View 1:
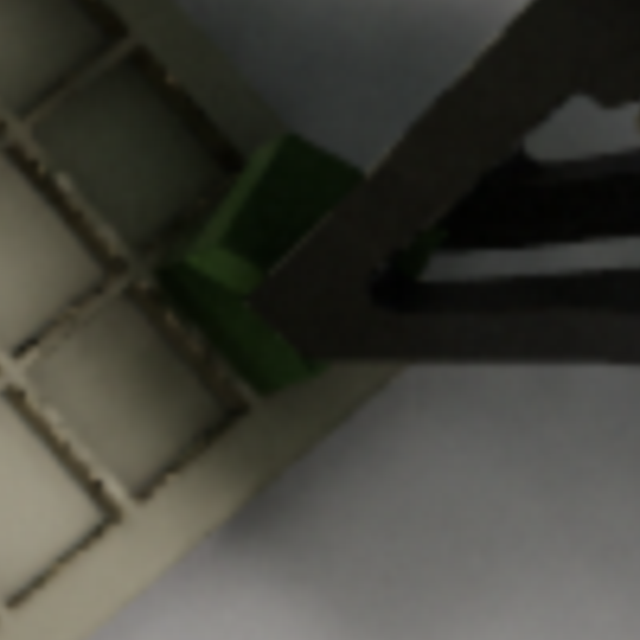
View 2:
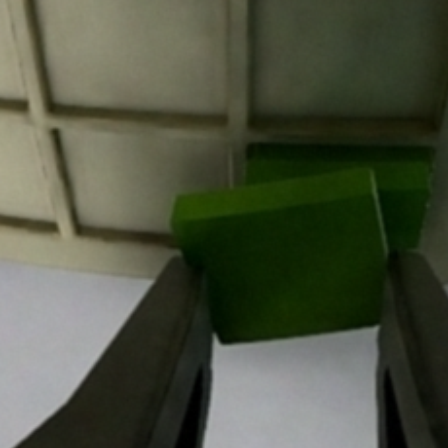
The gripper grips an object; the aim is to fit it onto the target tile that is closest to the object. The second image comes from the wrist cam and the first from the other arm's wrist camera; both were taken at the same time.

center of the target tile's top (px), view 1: [313, 270]
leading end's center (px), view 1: [300, 250]
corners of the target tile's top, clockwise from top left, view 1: [202, 253], [311, 162], [425, 287], [316, 380]
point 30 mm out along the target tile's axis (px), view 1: [552, 192]
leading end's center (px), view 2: [290, 250]
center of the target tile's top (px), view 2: [332, 245]
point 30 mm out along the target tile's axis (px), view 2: [333, 435]
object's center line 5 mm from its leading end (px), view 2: [290, 277]
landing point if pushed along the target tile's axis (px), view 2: [291, 220]
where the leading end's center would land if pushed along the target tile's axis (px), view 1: [262, 263]

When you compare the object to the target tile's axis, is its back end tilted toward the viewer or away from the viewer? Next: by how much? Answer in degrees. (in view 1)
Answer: toward, 2°

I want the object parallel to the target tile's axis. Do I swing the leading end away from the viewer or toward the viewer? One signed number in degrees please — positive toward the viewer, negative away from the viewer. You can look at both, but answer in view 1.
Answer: 2

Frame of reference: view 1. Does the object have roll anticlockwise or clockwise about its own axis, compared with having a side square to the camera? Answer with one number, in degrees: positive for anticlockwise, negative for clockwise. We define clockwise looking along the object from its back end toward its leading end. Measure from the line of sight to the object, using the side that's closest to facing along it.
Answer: 25

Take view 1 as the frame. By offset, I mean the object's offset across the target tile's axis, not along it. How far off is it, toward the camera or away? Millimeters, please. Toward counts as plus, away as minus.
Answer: +7.4 mm

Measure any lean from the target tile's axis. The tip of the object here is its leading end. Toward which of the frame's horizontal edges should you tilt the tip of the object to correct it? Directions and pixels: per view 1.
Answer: Toward the top edge

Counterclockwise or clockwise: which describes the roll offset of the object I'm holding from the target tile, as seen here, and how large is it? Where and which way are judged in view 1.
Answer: Counterclockwise, 13°.

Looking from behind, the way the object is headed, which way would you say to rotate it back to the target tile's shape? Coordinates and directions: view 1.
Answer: Clockwise.

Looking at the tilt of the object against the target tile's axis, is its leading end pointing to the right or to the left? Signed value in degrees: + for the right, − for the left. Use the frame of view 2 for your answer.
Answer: -1
